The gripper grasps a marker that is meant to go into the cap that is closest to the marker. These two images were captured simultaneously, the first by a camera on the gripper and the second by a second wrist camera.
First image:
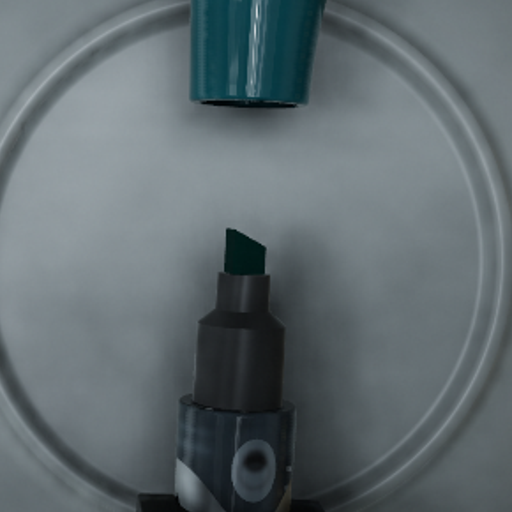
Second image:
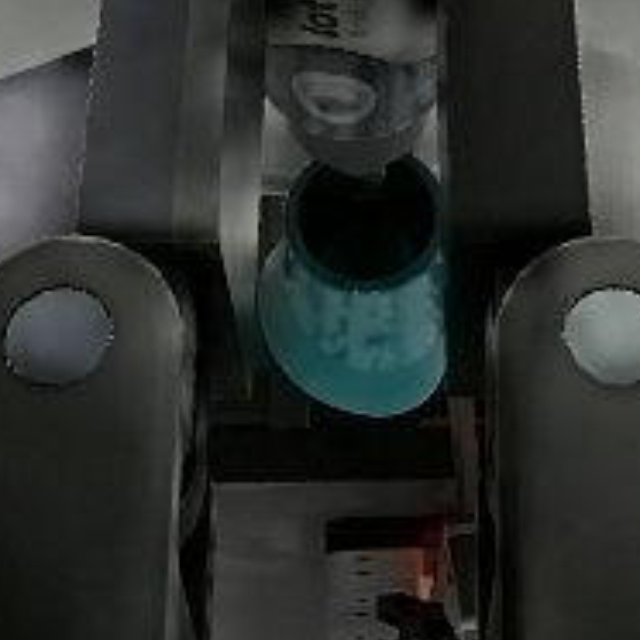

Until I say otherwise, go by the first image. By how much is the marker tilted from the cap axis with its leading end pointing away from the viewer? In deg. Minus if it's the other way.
0.3
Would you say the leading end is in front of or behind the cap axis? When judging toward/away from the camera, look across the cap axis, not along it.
in front
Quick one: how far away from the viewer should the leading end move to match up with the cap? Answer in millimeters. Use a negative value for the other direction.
2.0
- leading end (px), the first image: (240, 228)
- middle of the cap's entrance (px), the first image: (248, 104)
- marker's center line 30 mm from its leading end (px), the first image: (229, 442)
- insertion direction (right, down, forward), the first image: [0.05, -0.99, -0.11]
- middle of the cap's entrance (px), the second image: (366, 215)
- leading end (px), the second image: (368, 165)
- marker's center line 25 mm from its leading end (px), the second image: (364, 42)
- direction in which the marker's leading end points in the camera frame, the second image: [-0.01, 0.48, 0.88]
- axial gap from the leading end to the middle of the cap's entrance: 17.1 mm
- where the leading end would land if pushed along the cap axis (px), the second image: (369, 233)
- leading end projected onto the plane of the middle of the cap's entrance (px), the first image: (248, 103)
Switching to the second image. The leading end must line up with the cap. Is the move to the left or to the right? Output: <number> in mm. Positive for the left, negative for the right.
0.3
